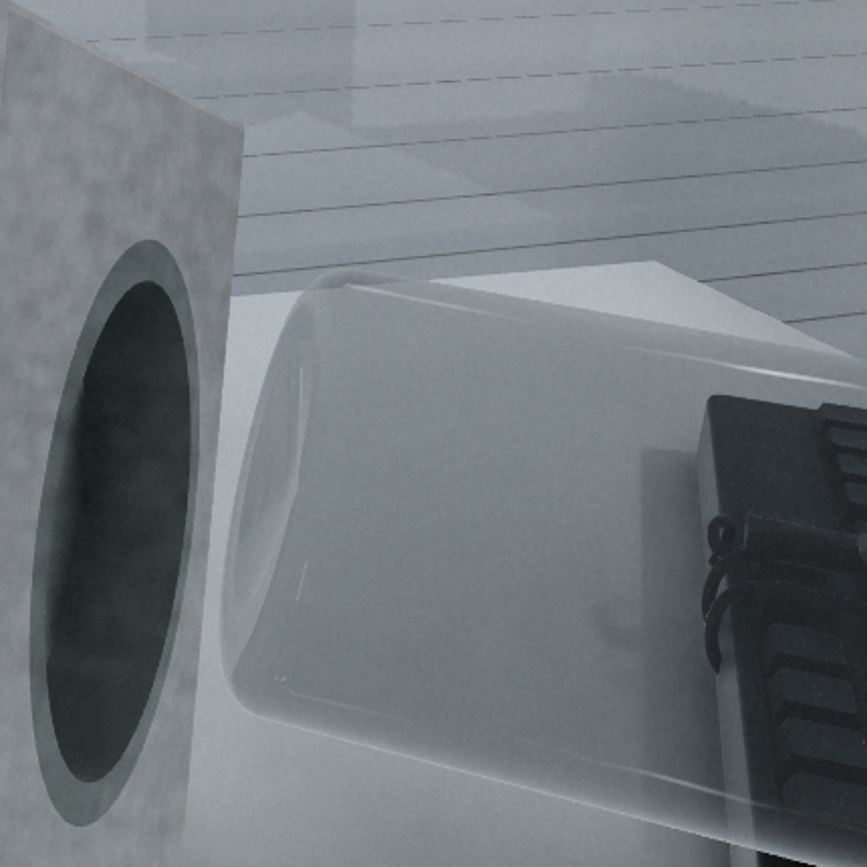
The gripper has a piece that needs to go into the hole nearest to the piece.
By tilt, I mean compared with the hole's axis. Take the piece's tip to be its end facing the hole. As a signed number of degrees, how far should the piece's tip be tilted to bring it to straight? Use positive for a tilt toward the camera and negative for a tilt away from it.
-2°
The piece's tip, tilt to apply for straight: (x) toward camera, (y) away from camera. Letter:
y
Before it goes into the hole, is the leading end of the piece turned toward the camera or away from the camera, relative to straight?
toward
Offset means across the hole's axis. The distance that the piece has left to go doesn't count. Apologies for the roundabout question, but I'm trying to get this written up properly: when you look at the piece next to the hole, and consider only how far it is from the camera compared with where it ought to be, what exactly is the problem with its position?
It's too far from the camera
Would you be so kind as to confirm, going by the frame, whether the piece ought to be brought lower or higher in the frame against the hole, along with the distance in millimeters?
Lower, 8.3 mm
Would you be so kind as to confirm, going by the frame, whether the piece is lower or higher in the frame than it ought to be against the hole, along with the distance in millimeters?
Higher, 8.3 mm
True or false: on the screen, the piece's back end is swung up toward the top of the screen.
False
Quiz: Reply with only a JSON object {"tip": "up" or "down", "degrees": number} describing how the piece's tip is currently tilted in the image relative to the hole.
{"tip": "up", "degrees": 6}
